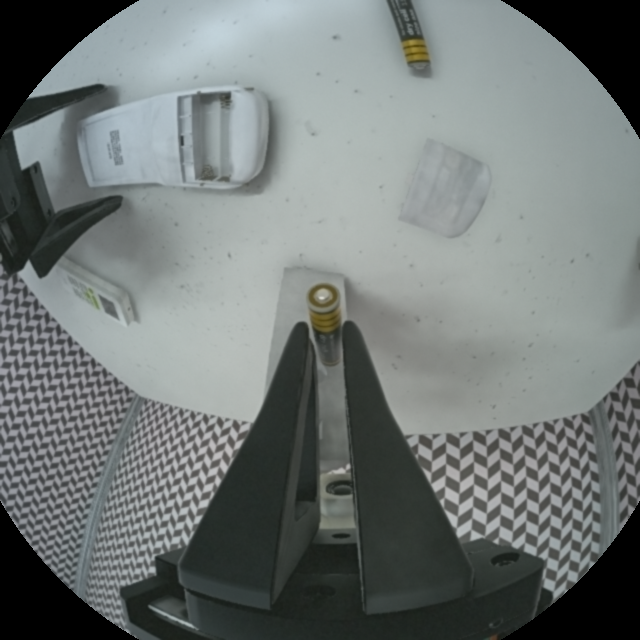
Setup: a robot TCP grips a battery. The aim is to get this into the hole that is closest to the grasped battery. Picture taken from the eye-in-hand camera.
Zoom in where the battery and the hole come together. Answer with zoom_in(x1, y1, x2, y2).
zoom_in(280, 280, 410, 410)
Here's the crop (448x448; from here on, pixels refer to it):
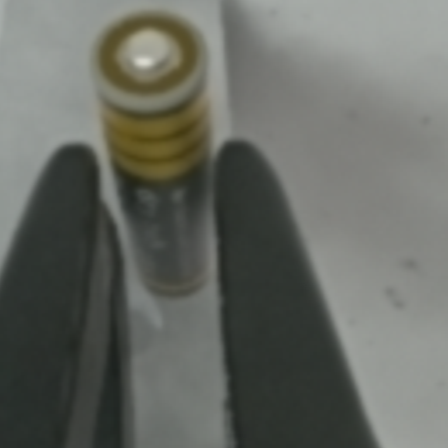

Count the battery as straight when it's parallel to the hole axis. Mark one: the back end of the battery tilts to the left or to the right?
left

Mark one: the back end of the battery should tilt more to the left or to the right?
right

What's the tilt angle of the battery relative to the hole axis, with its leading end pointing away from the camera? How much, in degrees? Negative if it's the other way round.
+10.7

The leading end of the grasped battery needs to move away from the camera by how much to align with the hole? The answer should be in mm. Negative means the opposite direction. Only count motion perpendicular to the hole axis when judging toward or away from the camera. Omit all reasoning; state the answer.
-4.9

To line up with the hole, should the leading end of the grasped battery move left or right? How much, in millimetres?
Left, 5.5 mm

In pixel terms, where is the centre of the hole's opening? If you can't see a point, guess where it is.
x=114, y=317

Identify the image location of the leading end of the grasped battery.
x=175, y=264

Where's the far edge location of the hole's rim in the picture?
x=126, y=279

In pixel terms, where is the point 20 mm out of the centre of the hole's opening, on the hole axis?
x=135, y=233

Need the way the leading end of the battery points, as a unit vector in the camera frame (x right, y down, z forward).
[0.09, 0.53, 0.84]

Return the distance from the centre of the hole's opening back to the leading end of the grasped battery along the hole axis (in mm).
8.6 mm

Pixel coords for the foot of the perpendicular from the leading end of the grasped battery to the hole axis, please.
x=122, y=284

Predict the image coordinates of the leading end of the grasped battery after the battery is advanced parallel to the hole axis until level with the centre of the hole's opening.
x=164, y=298
